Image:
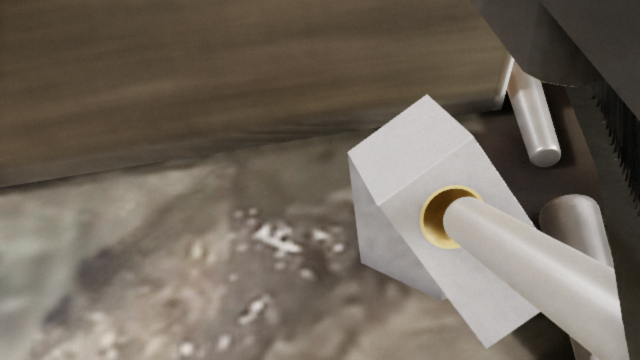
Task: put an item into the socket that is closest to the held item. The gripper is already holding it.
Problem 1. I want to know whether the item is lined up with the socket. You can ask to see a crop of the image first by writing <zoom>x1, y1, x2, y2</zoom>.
<zoom>360, 90, 560, 290</zoom>
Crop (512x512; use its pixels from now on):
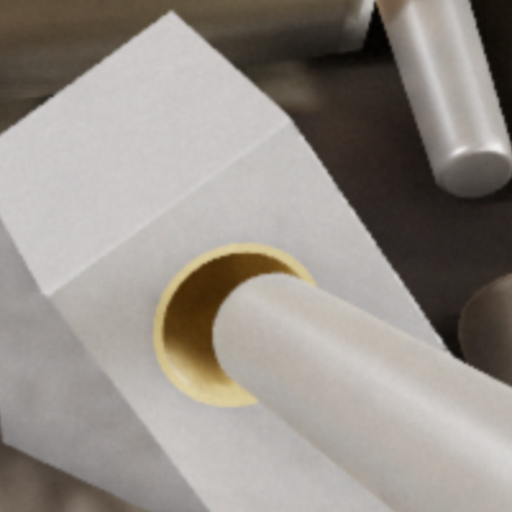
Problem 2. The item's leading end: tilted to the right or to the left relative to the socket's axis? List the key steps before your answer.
Leading end at (264, 328)
30 mm back along its center line: (433, 439)
If it were straight, that would be at (380, 473)
The difference has a component of 52.4 px to the right
At about 13.11 px/mm, that's 52.4 / 13.11 = 4.0 mm
Its rear end leans asin(4.0 / 30) = 8° that way, so its leading end points to the left
So: left
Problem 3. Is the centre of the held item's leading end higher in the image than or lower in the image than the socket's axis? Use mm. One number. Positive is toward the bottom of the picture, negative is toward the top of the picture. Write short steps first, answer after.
Leading end at (264, 328), socket at (238, 326)
Gap along the axis ≈ 9.5 mm
Pushed straight in, it lands at (234, 290)
Its miss has a component of 35.9 px toward the top of the picture
Scale that way ≈ 10.34 px/mm
Offset = 35.9 / 10.34 = 3.5 mm
So: -3.5
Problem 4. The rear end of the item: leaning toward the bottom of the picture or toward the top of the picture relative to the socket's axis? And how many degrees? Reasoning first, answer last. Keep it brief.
Leading end at (264, 328)
30 mm back along its center line: (433, 439)
If it were straight, that would be at (380, 473)
The difference has a component of 29.9 px toward the top of the picture
At about 12.48 px/mm, that's 29.9 / 12.48 = 2.4 mm
Its rear end leans asin(2.4 / 30) = 5° that way, so its leading end points toward the bottom of the picture
So: up, 5°
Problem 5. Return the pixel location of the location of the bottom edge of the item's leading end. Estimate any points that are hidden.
(263, 385)
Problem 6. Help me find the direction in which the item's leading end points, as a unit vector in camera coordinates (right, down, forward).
[-0.26, -0.23, 0.94]
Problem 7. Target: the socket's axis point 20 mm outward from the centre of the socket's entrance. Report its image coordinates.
(305, 412)
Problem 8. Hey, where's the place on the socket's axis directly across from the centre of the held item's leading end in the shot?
(268, 365)
